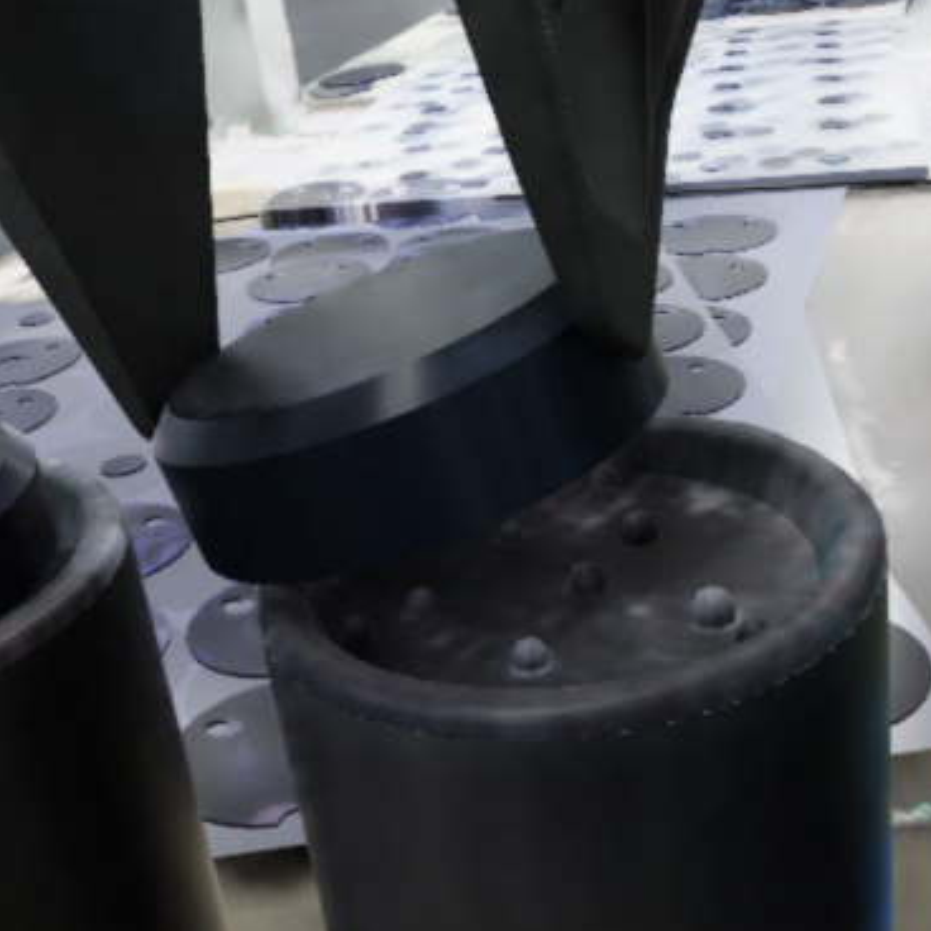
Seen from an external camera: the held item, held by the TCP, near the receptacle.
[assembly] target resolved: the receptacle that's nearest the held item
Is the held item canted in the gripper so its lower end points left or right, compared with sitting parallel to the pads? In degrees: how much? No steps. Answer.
0°
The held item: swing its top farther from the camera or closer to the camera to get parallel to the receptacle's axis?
Closer
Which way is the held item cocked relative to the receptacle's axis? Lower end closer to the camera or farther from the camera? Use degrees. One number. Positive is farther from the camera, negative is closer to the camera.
-5
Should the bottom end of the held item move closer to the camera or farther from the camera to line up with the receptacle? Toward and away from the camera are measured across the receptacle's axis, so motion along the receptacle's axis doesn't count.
Closer
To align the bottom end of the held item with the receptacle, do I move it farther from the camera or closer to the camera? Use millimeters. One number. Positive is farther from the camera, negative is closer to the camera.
-8.3
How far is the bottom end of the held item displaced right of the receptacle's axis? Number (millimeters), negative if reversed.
-13.8
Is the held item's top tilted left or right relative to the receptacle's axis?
Left
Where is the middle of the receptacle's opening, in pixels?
(563, 534)
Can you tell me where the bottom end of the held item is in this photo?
(432, 453)
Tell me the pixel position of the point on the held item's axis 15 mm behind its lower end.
(384, 338)
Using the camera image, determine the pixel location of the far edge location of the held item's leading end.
(435, 382)
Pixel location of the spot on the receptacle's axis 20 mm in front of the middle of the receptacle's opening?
(544, 374)
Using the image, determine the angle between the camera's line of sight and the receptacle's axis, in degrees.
62°
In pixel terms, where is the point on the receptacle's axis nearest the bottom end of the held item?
(555, 467)
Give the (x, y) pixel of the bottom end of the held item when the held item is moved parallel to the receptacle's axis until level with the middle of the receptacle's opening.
(442, 518)
